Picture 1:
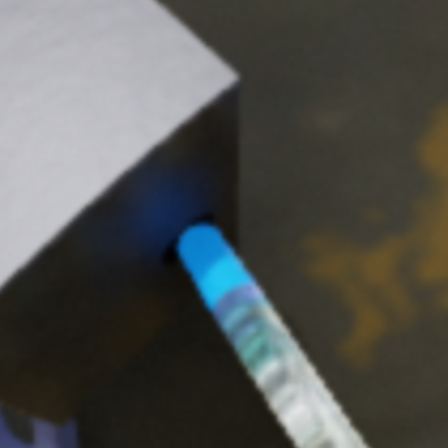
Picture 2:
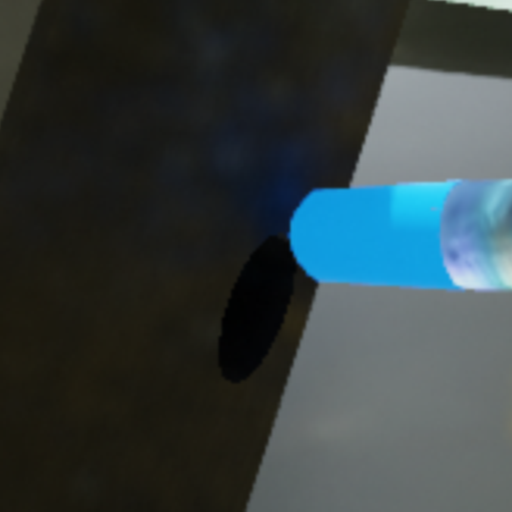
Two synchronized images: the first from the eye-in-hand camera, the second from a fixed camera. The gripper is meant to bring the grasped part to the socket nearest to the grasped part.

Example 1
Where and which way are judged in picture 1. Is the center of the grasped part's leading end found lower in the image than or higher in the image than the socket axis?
Higher

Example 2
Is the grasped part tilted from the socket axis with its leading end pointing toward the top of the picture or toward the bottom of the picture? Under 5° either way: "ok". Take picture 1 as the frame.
Up

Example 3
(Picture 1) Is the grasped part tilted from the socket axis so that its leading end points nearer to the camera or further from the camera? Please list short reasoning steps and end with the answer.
If it were straight, the grasped part would be seen about 74° from end-on
It's seen about 55° from end-on
Its tail end leans 74 - 55 = 19° nearer to the camera, so its leading end points further from the camera
Answer: Further

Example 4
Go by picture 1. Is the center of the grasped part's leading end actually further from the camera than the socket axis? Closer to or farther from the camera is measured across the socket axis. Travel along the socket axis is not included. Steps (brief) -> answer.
Picture 1: leading end at (193, 235), socket at (188, 238)
Picture 2: leading end at (306, 235), socket at (258, 308)
Let g be the gap along the axis, d the offset away from picture 1's camera, and s the offset downward in picture 1
s ≈ -1.0 mm
In picture 1 it looks 0.2 mm out along the axis: 0.96 g + 0.28 d = 0.2
In picture 2 it looks -6.9 mm across the axis (down is positive): 0.95 d + 0.32 s = -6.9
Solving: g = 2.2 mm, d = -6.9 mm
Answer: No
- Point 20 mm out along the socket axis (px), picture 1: (266, 317)
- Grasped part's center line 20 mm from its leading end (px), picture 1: (250, 324)
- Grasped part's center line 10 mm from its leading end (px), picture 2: (410, 235)
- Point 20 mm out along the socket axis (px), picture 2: (479, 391)
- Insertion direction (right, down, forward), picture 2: [-0.91, -0.27, 0.32]
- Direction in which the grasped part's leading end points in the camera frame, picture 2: [-0.87, 0.06, 0.50]
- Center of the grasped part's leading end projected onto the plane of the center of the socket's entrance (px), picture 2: (283, 226)
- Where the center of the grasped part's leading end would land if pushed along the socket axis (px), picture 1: (184, 226)

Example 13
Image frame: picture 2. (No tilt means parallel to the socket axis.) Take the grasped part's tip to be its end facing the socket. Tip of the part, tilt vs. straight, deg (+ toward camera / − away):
-16°

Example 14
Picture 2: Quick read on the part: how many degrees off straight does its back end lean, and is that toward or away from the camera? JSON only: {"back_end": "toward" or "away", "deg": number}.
{"back_end": "toward", "deg": 16}
